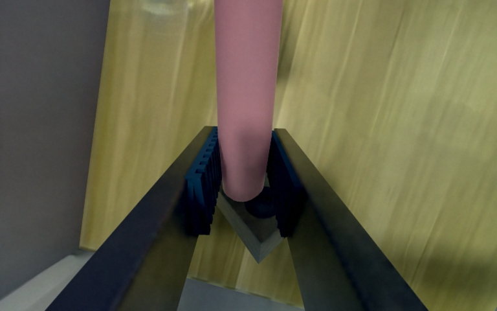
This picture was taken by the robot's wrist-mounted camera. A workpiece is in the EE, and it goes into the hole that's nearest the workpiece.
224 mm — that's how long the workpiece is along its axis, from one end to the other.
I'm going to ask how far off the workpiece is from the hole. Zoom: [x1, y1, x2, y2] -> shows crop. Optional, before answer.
[70, 10, 330, 270]
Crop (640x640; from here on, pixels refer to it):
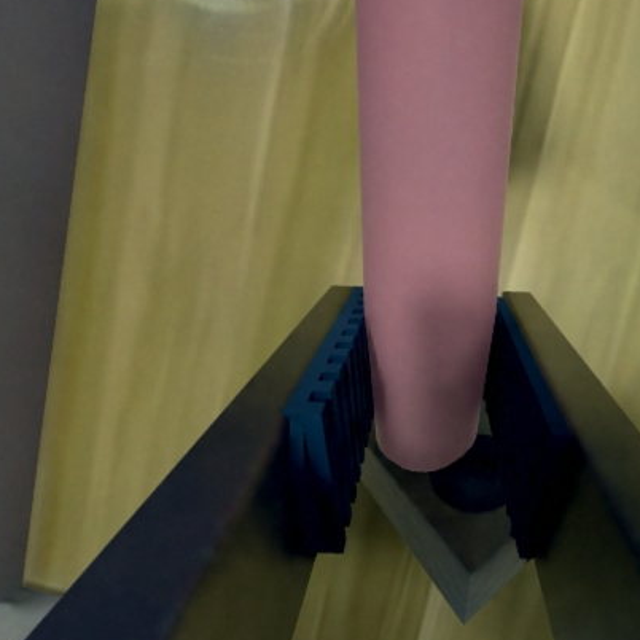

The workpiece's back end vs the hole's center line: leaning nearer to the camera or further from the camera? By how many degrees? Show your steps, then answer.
Leading end at (427, 439)
50 mm back along its center line: (430, 221)
If it were straight, that would be at (424, 221)
The difference has a component of 0.1 px nearer to the camera
At about 1.84 px/mm, that's 0.1 / 1.84 = 0.1 mm
Its back end leans asin(0.1 / 50) = 0° that way
Final answer: 0°

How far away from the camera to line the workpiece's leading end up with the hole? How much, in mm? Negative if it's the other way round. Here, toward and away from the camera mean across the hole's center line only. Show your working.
Leading end at (427, 439), hole at (476, 468)
Gap along the axis ≈ 12.7 mm
Pushed straight in, it lands at (427, 473)
Its miss has a component of 7.7 px nearer to the camera
Scale that way ≈ 3.22 px/mm
Offset = 7.7 / 3.22 = 2.4 mm
Final answer: +2.4

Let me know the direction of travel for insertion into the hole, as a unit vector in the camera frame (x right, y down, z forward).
[-0.01, 0.81, 0.58]

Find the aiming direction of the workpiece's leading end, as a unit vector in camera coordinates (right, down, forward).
[-0.03, 0.81, 0.58]

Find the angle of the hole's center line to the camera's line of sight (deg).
38°

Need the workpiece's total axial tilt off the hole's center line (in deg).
1°
